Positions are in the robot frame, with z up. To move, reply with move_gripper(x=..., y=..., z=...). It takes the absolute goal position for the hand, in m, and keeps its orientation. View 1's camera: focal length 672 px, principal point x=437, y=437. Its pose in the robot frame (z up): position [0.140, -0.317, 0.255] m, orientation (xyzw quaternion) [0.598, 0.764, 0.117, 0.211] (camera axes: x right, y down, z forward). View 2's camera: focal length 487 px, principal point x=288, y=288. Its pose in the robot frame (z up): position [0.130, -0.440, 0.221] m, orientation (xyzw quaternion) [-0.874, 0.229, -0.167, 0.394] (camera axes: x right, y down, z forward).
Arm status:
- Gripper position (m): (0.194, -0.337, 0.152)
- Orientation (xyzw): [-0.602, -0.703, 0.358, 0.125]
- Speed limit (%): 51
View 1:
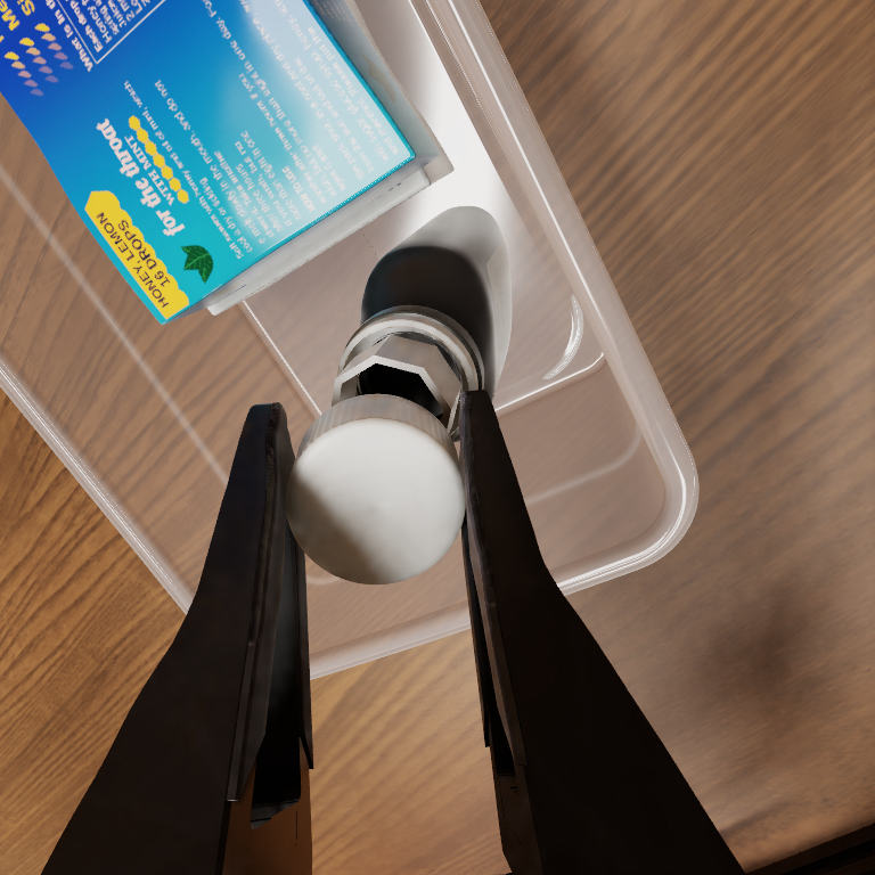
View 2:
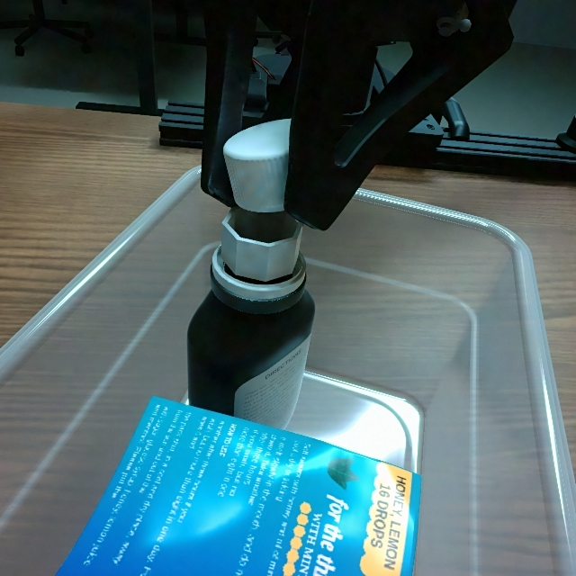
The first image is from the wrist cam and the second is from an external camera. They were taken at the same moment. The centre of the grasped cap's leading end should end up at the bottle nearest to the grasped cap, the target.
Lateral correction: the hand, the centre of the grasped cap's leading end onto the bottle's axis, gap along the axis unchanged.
move_gripper(x=0.187, y=-0.339, z=0.152)
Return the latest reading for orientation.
[-0.602, -0.703, 0.358, 0.125]
